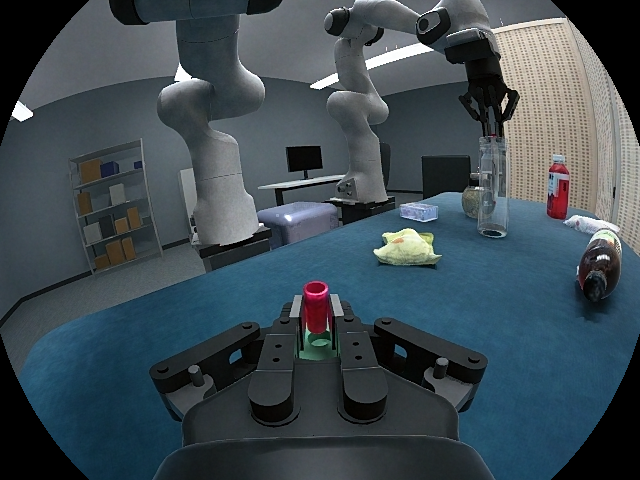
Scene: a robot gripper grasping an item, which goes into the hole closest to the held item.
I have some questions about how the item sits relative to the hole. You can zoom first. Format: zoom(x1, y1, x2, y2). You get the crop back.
zoom(260, 250, 390, 380)
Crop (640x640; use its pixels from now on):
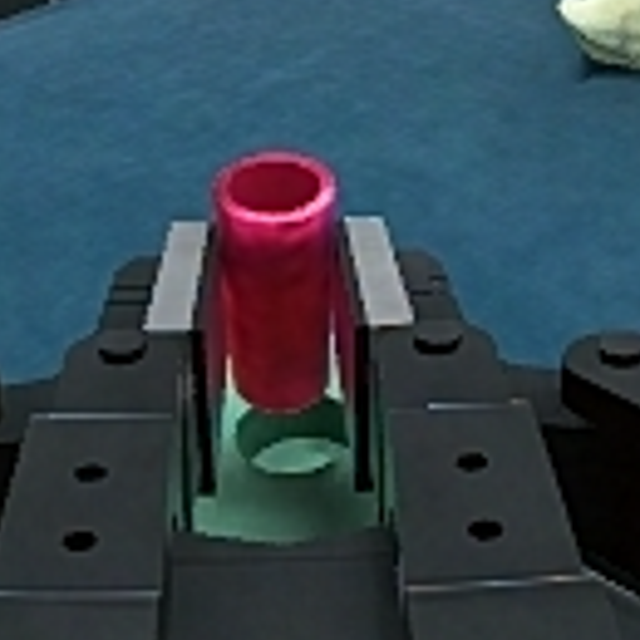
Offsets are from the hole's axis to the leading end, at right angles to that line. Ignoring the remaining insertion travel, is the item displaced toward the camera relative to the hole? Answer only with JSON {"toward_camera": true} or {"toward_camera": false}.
{"toward_camera": true}
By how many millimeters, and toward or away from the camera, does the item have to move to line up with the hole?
4.1 mm away from the camera.
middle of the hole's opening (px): [294, 430]
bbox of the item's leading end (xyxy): [232, 348, 330, 416]
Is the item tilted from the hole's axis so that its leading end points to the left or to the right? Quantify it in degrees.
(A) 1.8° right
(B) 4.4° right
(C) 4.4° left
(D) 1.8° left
C
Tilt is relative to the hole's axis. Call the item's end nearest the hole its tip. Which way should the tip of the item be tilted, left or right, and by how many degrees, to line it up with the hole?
Right, 4.4 degrees
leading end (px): [281, 381]
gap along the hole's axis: 13.9 mm
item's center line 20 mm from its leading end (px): [277, 278]
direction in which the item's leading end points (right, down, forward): [0.02, 0.92, 0.38]
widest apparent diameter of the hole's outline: 124 px
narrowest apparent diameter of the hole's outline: 80 px
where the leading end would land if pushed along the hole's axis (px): [291, 448]
